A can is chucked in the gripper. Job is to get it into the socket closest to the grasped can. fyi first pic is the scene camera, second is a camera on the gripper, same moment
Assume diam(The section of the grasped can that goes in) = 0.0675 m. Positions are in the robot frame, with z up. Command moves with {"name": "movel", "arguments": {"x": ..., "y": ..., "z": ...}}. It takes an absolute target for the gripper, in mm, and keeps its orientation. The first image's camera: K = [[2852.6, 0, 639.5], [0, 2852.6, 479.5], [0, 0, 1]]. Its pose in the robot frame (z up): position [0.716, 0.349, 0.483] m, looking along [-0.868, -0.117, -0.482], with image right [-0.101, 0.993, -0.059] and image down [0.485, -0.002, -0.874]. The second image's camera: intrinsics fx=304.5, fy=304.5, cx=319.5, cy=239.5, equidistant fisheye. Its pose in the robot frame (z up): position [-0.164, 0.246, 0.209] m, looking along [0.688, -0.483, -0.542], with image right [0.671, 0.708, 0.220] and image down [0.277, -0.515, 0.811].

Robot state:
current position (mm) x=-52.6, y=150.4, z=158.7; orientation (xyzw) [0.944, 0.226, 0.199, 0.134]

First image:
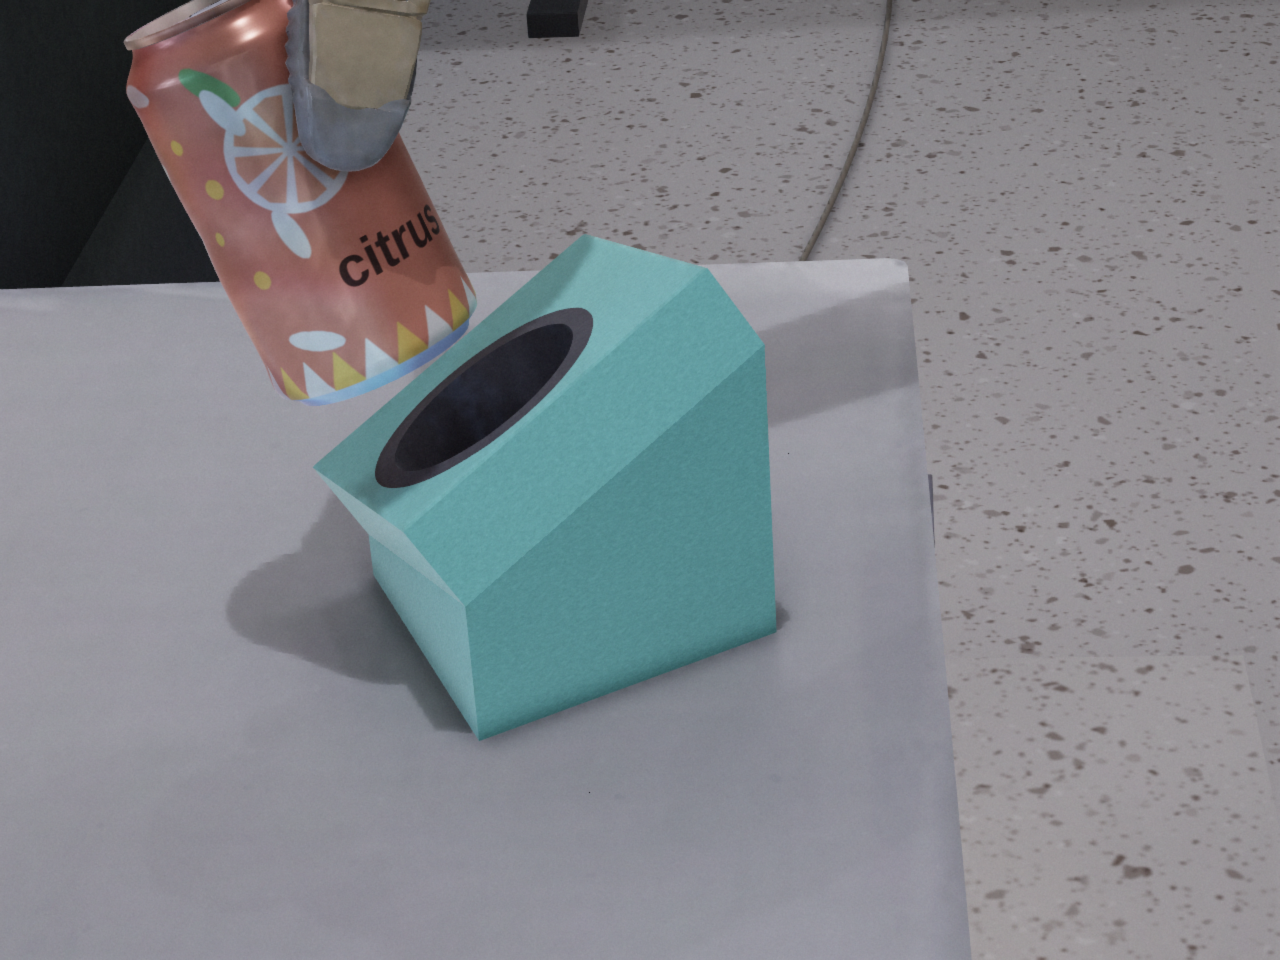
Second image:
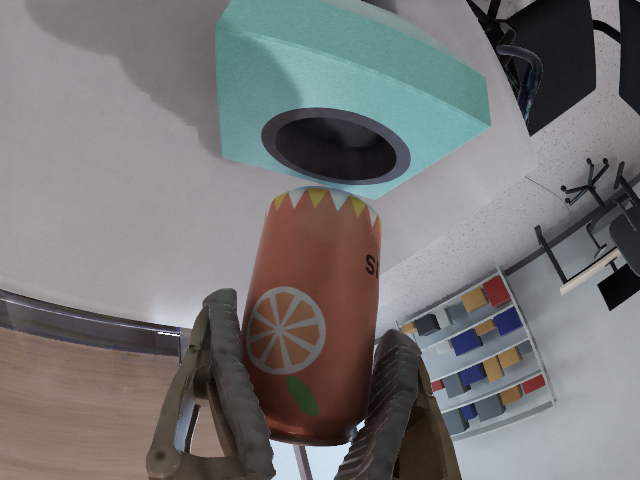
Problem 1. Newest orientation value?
[0.944, 0.226, 0.199, 0.134]

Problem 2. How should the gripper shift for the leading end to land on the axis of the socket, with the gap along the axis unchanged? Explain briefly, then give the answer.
Now at x=-52.6, y=150.4, z=158.7
Move by x=-13.2, y=10.6, z=6.7
x: -52.6 - 13.2 = -65.8
y: 150.4 + 10.6 = 161.0
z: 158.7 + 6.7 = 165.4
Answer: {"name": "movel", "arguments": {"x": -65.8, "y": 161.0, "z": 165.4}}

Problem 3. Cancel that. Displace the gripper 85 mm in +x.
{"name": "movel", "arguments": {"x": 32.4, "y": 150.4, "z": 158.7}}
